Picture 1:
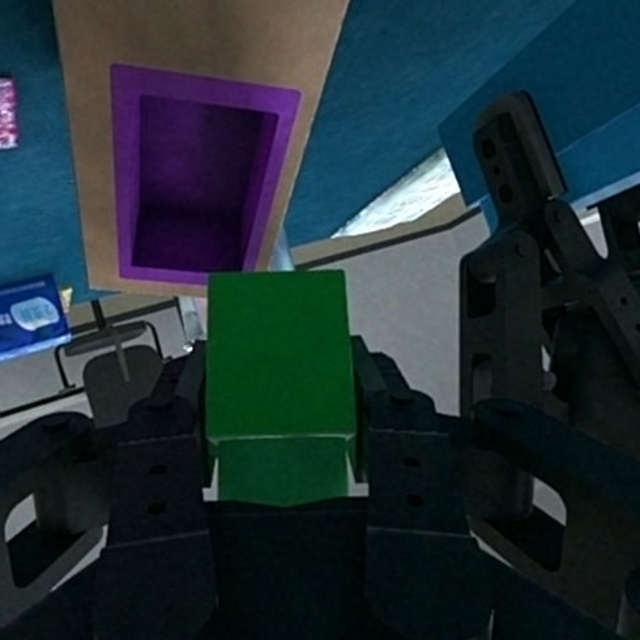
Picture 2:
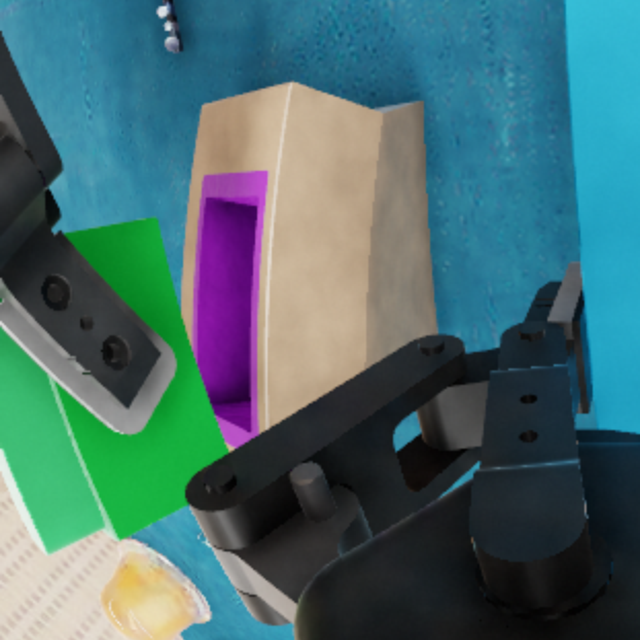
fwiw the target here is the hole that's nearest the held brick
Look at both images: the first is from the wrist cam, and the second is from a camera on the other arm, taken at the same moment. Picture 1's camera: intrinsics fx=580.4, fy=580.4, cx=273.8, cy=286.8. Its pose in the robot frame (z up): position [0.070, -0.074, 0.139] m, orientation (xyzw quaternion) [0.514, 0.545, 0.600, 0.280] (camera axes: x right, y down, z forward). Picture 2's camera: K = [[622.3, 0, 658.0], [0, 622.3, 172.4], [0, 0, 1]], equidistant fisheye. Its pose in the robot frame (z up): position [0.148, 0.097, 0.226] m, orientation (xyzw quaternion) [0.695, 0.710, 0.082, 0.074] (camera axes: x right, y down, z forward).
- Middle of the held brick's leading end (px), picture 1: (276, 311)
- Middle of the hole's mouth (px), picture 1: (194, 201)
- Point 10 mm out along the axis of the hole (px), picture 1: (192, 227)
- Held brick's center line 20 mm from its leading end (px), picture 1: (279, 384)
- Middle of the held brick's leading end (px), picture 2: (168, 353)
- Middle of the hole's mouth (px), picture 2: (222, 309)
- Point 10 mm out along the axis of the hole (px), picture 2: (194, 307)
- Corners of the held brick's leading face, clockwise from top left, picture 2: (117, 237), (157, 215), (240, 478), (188, 465)
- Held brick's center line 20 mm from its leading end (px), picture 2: (100, 376)
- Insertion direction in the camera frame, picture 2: [0.37, 0.17, 0.91]
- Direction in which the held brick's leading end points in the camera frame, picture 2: [0.32, -0.10, 0.94]
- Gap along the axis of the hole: 29.0 mm
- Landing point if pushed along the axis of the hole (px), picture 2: (262, 352)
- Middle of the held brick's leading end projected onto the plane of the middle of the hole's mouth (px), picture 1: (274, 230)

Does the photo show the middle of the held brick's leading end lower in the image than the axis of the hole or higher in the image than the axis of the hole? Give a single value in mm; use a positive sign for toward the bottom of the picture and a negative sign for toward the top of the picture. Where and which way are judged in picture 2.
12.0

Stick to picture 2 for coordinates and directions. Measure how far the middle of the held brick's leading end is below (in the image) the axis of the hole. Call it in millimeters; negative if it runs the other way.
12.0

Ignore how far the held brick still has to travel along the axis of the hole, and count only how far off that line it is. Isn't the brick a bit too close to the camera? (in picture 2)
Yes

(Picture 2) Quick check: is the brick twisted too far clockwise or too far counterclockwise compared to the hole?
counterclockwise

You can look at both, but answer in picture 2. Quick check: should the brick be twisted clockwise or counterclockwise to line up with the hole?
clockwise

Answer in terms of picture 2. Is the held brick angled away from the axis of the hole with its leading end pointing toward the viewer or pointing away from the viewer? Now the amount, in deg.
Away, 1 deg
